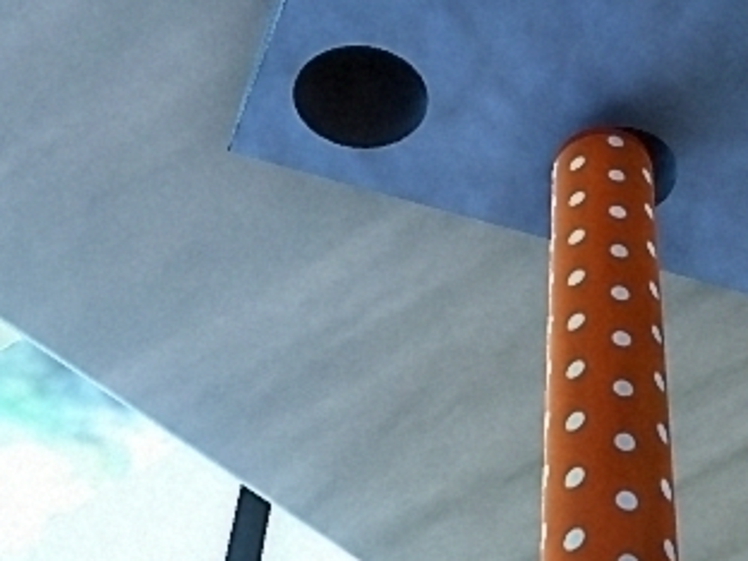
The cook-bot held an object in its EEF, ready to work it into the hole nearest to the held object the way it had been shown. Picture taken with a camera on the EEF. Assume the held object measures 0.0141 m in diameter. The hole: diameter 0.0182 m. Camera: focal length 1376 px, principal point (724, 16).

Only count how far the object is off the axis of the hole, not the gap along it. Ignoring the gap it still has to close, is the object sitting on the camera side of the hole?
Yes

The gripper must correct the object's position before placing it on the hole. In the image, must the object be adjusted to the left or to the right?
To the right

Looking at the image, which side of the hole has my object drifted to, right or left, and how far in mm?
Left, 1.9 mm

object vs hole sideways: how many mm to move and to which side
1.9 mm, right

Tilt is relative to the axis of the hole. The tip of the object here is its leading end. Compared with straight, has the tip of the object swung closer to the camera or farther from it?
farther

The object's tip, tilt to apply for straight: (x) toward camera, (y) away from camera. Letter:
x

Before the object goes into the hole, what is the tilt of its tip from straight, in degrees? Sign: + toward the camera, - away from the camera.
-4°
